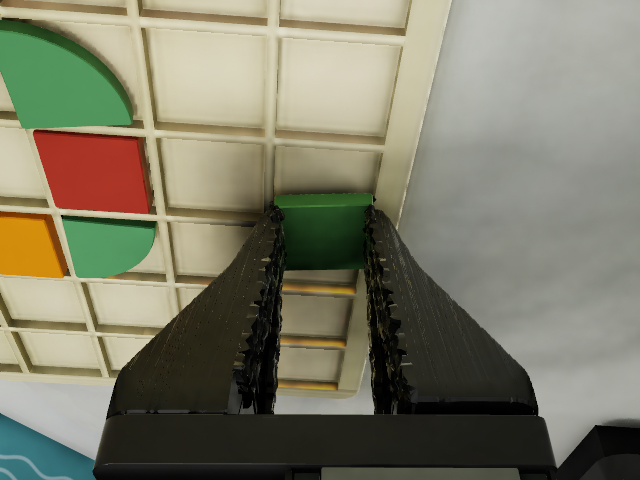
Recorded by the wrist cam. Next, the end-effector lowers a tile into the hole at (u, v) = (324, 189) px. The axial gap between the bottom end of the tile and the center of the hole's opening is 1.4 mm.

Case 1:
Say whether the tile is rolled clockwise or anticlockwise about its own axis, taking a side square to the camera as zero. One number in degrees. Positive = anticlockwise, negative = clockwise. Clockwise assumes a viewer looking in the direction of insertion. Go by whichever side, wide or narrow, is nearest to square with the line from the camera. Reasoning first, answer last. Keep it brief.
Across its leading end, its midline runs from [278, 228] to [371, 226]
Square to the camera, that would run from [278, 227] to [371, 227]
So it's rolled about 2° anticlockwise
=> +2
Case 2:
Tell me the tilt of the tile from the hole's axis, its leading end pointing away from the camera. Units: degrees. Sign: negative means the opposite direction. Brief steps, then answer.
Leading end at [324, 227]
10 mm back along its center line: [324, 254]
If it were straight, that would be at [324, 254]
The difference has a component of 0.1 px further from the camera
At about 2.49 px/mm, that's 0.1 / 2.49 = 0.0 mm
Its tail end leans asin(0.0 / 10) = 0° that way
=> 0
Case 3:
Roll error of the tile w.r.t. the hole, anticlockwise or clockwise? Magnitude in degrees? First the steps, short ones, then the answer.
Across its leading end, its midline runs from [278, 228] to [371, 226]
Matched to the hole, that would run from [278, 225] to [370, 229]
So it's rolled about 6° anticlockwise
=> Anticlockwise, 6°
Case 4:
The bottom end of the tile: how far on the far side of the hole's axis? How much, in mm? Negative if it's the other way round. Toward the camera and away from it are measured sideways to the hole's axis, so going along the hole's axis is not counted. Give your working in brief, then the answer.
Leading end at [324, 227], hole at [324, 189]
Gap along the axis ≈ 1.4 mm
Pushed straight in, it lands at [324, 223]
Its miss has a component of 34.2 px further from the camera
Scale that way ≈ 2.64 px/mm
Offset = 34.2 / 2.64 = 13.0 mm
=> +13.0
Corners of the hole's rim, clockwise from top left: [273, 144], [383, 152], [369, 229], [271, 222]
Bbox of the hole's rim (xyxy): [271, 144, 383, 229]
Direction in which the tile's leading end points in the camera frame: [0.00, -0.73, 0.68]
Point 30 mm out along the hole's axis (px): [321, 275]
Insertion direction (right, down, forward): [0.03, -0.73, 0.69]
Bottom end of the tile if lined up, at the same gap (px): [324, 193]
